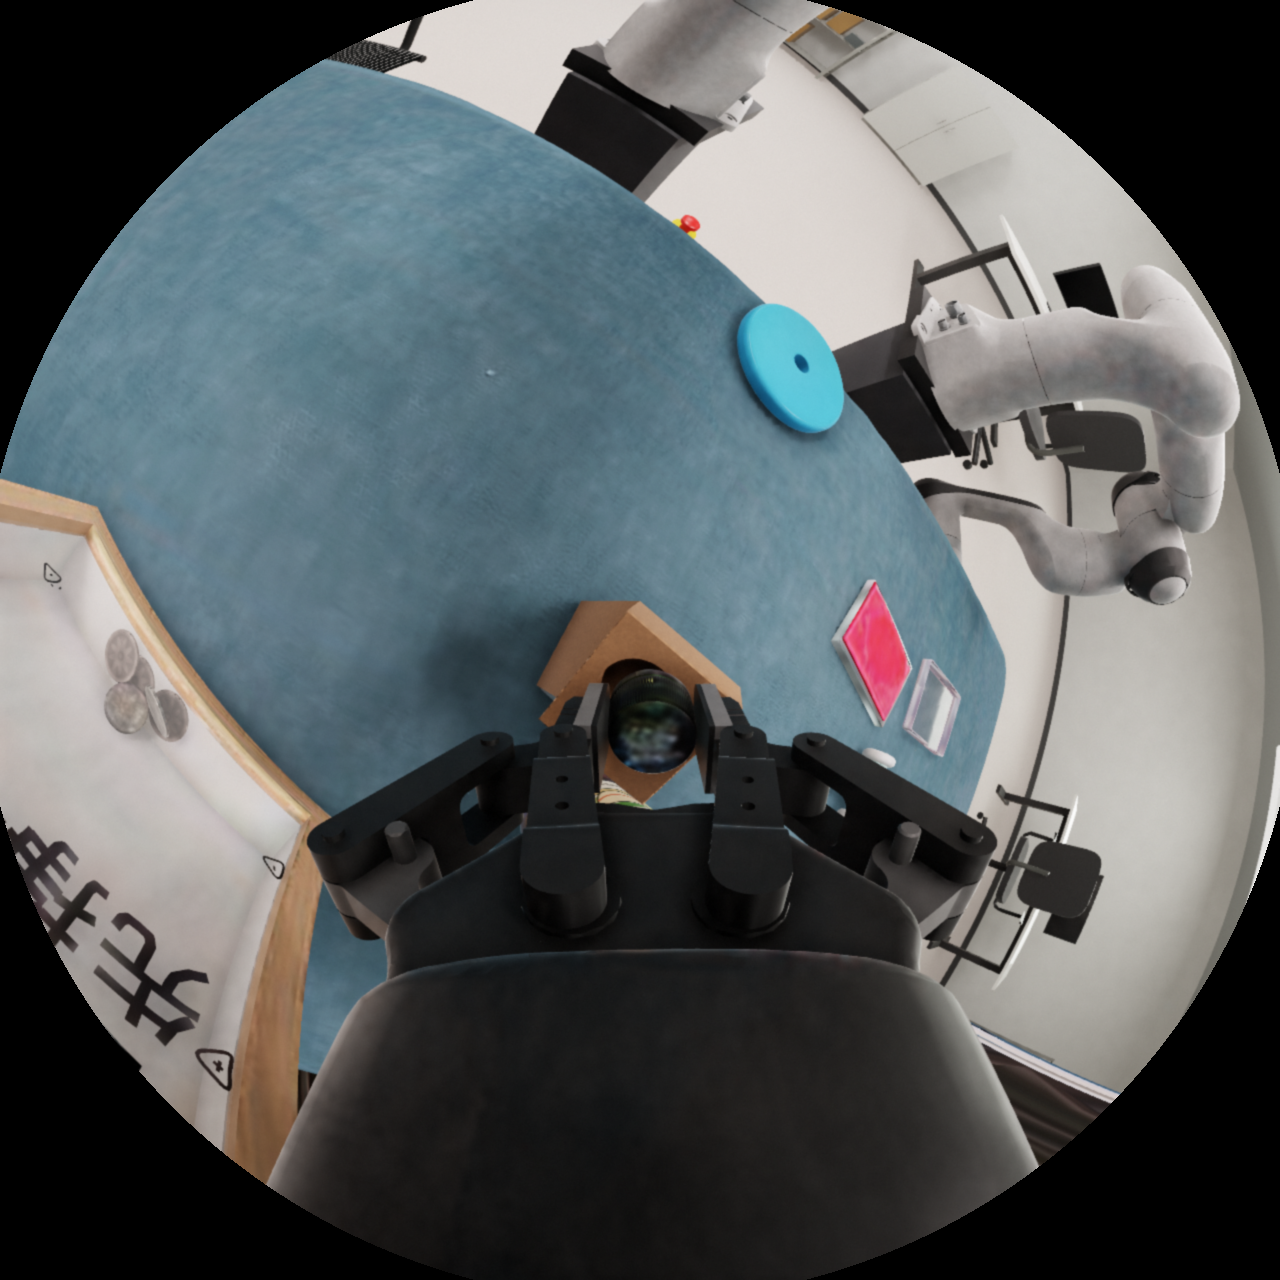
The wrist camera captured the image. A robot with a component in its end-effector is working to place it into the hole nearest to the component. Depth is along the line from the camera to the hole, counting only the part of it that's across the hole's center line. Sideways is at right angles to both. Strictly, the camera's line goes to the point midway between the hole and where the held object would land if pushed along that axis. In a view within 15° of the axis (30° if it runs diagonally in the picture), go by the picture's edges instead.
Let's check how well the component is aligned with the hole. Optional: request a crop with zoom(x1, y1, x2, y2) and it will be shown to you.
zoom(520, 580, 760, 820)
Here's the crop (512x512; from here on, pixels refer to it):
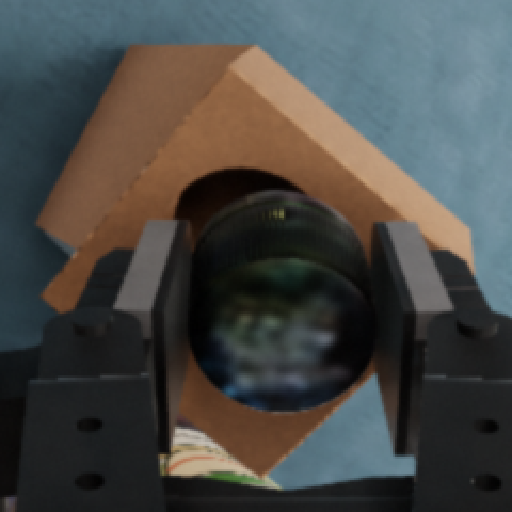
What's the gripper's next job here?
Swing the component's rear end 14° left and 7° toward the camera, pivoting on its leading end. Move the component 0.006 m left and 0.005 m away from the camera. Then slide it straight in.
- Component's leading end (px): (279, 268)
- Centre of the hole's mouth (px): (246, 262)
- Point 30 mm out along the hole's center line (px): (209, 331)
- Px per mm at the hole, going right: 5.7
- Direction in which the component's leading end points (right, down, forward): [-0.01, -0.42, 0.91]
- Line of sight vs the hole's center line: 23°
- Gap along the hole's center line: 0.007 m
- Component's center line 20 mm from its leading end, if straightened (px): (259, 314)
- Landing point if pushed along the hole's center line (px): (285, 254)
